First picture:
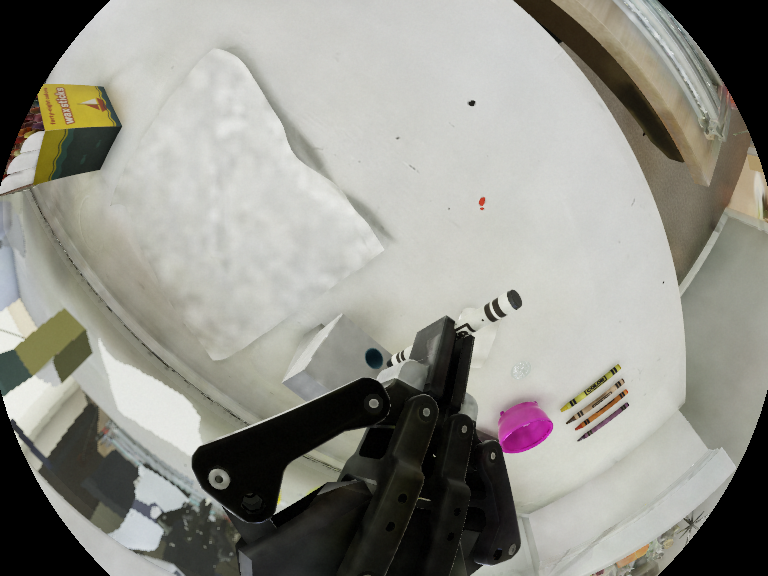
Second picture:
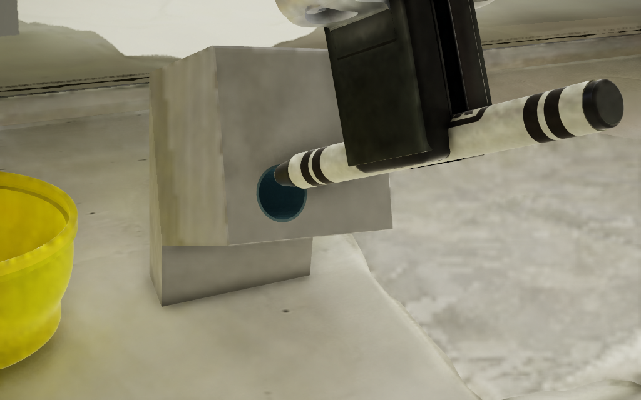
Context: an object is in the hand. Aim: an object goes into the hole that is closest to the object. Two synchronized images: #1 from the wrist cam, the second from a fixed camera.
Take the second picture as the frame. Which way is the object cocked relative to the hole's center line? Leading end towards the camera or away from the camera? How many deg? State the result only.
Towards, 4°
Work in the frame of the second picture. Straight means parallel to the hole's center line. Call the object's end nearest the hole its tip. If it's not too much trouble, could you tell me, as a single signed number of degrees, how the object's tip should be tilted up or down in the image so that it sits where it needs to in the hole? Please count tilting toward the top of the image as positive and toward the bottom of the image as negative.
+3°
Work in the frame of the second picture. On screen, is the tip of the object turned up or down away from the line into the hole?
down
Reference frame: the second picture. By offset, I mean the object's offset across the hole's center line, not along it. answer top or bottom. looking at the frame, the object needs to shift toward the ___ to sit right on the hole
bottom
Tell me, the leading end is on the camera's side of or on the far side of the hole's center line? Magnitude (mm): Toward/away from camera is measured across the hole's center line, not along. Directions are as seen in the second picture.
Camera's side, 5.7 mm
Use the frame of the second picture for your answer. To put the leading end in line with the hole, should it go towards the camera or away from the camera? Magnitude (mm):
Away, 5.7 mm
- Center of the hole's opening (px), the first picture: (374, 358)
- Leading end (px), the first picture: (389, 364)
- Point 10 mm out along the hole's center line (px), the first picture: (383, 354)
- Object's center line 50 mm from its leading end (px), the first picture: (447, 335)
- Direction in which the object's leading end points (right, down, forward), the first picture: [-0.51, 0.46, 0.72]
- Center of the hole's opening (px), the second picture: (282, 193)
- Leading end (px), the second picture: (281, 175)
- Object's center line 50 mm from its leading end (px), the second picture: (431, 142)
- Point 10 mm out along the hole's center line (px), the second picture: (303, 191)
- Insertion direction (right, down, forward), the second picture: [-0.53, 0.04, 0.85]
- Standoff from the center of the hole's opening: 10.6 mm
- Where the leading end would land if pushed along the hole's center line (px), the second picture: (259, 178)
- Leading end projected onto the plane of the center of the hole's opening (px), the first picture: (378, 368)
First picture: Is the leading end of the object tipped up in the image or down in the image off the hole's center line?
Down
